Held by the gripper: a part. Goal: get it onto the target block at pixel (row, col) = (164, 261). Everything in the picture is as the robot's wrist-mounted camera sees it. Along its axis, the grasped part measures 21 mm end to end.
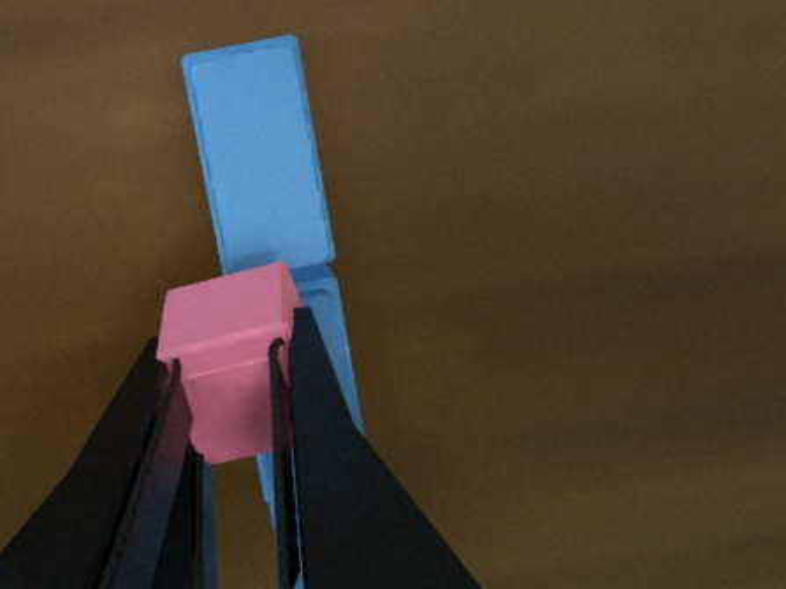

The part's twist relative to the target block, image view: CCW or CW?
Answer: CCW
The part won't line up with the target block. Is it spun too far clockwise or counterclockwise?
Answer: It's spun 8° too far counterclockwise.
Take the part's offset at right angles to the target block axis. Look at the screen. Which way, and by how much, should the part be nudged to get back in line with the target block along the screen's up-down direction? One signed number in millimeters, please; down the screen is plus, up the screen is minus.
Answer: -24.7 mm
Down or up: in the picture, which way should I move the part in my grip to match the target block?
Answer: up
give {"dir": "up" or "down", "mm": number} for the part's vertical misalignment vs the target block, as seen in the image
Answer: {"dir": "down", "mm": 24.7}
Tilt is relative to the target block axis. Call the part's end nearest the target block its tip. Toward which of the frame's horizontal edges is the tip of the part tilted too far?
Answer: Toward the top edge
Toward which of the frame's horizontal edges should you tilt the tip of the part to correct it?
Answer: Toward the bottom edge
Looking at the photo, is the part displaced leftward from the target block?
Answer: Yes
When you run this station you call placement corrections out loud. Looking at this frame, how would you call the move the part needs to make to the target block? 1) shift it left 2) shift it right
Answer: 2
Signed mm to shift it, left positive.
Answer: -3.3 mm
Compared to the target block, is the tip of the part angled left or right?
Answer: Right.
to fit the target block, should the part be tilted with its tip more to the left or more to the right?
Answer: left
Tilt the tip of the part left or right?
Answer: Left
